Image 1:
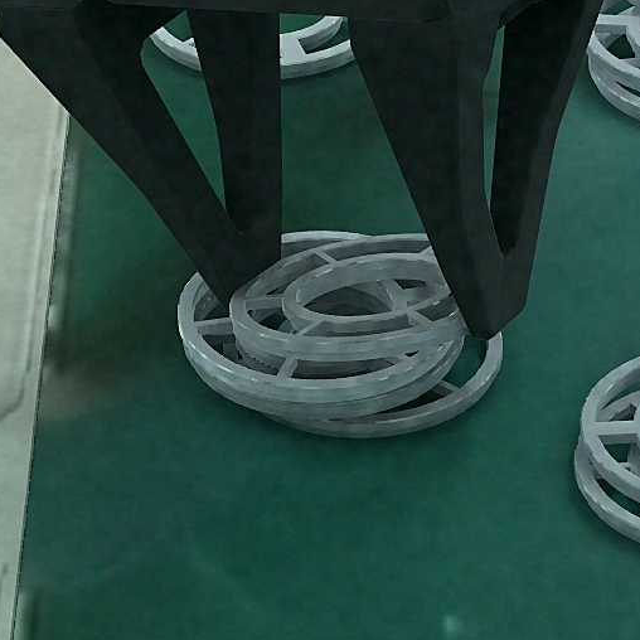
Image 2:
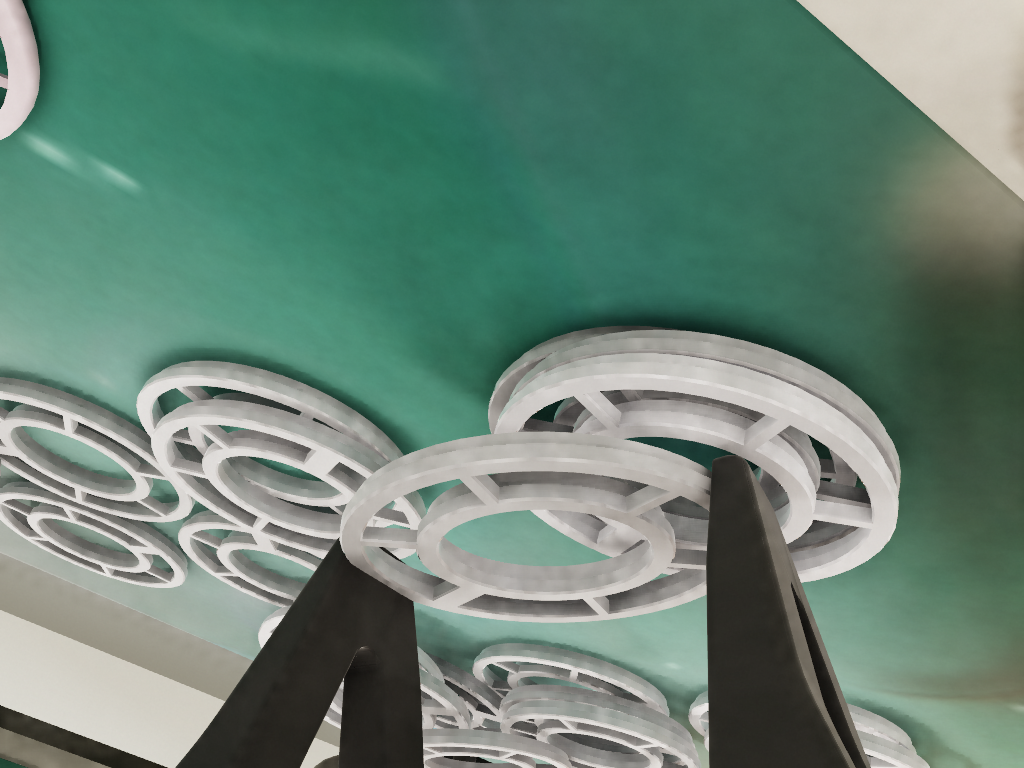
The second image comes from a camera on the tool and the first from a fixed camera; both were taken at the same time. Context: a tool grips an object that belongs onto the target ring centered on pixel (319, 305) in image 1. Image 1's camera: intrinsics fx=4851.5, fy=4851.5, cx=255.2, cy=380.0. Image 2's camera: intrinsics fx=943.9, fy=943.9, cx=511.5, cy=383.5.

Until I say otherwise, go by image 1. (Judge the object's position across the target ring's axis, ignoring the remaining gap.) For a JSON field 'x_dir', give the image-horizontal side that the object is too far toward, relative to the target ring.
right
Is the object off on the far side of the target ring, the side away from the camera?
No
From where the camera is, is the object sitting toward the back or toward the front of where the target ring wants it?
front
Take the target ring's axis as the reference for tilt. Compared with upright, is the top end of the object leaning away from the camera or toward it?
away
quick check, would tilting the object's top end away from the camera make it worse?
yes
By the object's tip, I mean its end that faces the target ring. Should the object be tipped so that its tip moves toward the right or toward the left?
Its tip should move toward the left.
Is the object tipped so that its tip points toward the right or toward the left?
Its tip points toward the right.
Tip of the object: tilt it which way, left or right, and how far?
7° to the left
